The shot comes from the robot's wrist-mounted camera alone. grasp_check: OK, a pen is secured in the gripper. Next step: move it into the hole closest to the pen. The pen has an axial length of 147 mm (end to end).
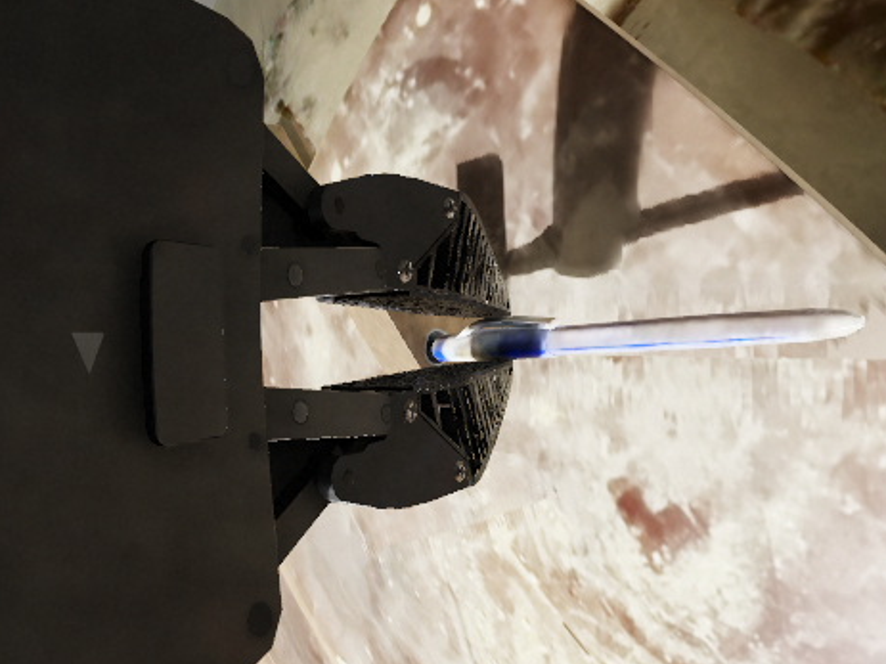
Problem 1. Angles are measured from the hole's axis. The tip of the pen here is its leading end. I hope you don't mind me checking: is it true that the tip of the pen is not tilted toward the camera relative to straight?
Yes

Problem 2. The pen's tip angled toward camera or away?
away
